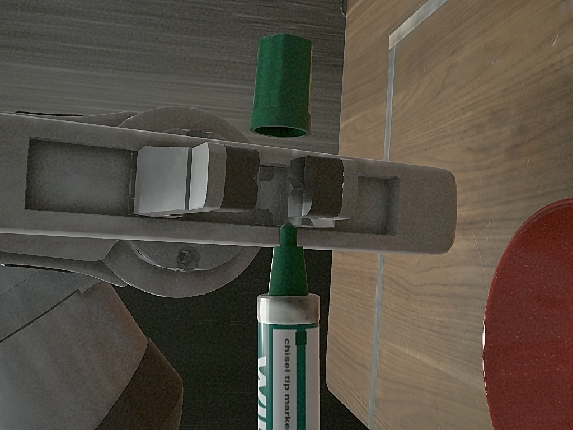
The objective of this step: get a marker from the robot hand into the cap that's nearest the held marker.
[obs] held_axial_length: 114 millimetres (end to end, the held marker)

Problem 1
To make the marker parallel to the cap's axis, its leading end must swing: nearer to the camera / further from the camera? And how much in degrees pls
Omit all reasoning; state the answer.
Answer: 0 degrees
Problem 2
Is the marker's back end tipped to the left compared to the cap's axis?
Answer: No
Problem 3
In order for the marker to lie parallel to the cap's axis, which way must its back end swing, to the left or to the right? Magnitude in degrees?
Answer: Left, 4 degrees
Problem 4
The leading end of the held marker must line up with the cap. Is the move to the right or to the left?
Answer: Left
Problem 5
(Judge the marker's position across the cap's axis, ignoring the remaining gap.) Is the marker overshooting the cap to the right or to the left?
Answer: right
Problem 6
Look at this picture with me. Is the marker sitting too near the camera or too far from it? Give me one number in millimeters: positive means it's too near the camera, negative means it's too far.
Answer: +8.2 mm
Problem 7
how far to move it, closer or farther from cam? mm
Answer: farther, 8.2 mm
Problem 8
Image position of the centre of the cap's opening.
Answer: [280, 131]
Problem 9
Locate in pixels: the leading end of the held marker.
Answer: [288, 220]
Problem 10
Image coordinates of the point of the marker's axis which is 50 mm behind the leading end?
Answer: [288, 407]
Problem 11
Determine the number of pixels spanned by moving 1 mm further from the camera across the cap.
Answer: 0.7
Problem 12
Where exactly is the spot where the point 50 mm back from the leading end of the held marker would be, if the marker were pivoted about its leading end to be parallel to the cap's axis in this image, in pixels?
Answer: [276, 407]
